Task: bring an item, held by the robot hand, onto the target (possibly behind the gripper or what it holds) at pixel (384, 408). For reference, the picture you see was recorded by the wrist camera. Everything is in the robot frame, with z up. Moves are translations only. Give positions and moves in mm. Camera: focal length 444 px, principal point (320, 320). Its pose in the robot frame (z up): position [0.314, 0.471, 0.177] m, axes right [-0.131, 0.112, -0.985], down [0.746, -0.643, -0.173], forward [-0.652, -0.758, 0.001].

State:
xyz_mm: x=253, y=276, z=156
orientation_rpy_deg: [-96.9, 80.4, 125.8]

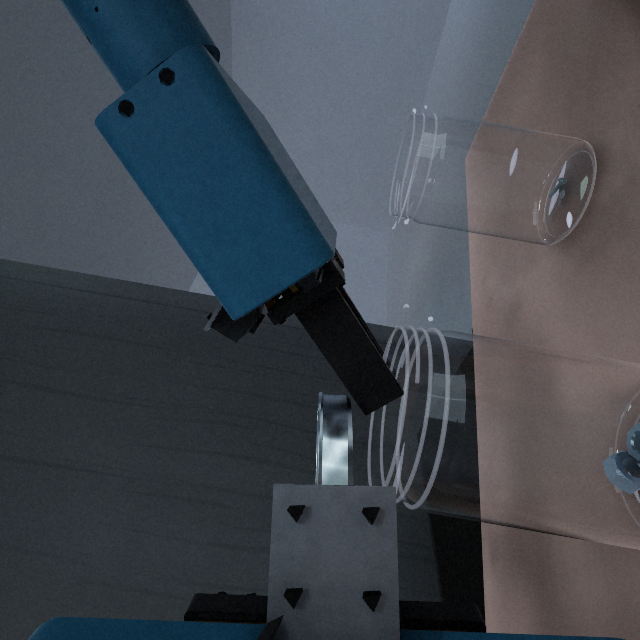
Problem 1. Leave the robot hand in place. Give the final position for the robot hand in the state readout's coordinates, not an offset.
x=253, y=276, z=156
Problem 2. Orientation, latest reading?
[-96.9, 80.4, 125.8]
